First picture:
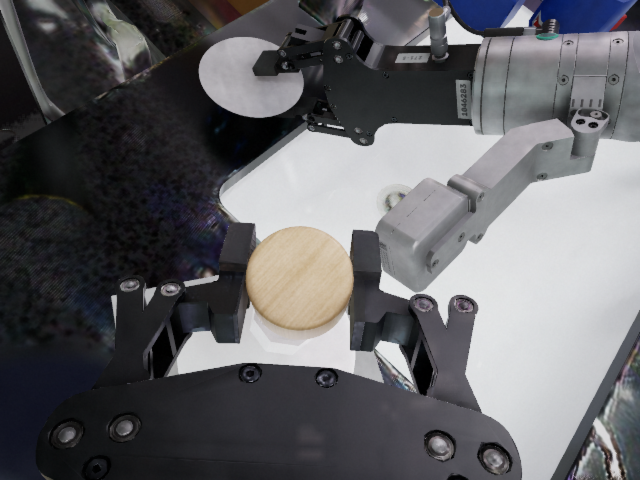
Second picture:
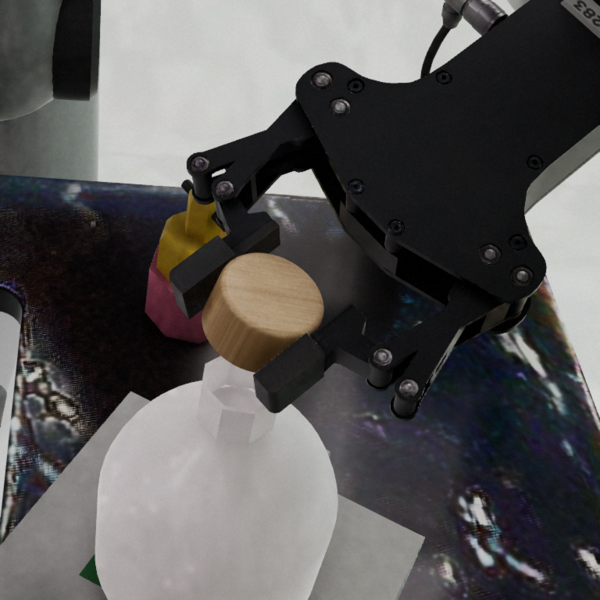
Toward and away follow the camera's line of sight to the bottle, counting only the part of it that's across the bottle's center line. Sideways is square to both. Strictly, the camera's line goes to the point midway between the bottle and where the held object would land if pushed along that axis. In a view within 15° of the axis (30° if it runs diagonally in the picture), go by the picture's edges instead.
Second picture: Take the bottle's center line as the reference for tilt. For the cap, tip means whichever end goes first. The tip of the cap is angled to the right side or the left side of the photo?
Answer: It is angled to the left side.

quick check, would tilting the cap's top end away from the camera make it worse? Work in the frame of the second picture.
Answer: no
